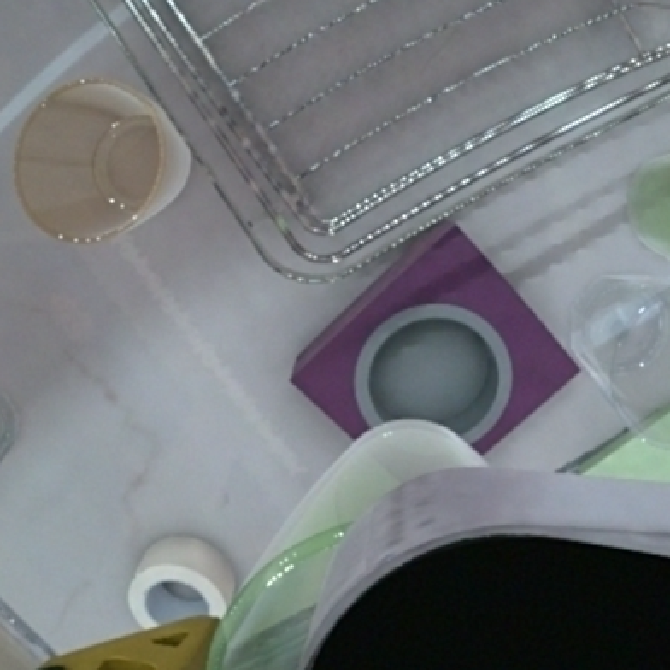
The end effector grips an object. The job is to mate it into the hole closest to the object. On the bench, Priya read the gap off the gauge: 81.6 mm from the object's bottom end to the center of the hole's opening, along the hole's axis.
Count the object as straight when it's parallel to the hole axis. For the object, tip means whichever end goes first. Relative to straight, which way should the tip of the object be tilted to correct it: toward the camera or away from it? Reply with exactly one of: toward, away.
toward
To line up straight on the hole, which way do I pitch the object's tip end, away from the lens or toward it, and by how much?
Toward the lens, 11°
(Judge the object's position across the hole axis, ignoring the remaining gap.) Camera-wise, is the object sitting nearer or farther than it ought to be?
farther
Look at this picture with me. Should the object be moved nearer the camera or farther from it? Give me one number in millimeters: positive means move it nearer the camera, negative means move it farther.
+13 mm
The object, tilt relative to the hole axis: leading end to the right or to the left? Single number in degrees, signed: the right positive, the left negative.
1
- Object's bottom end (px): (409, 493)
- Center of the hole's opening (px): (434, 382)
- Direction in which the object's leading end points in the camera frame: [0.00, -0.26, 0.96]
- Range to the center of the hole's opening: 31.7 cm
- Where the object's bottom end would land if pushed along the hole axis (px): (395, 418)
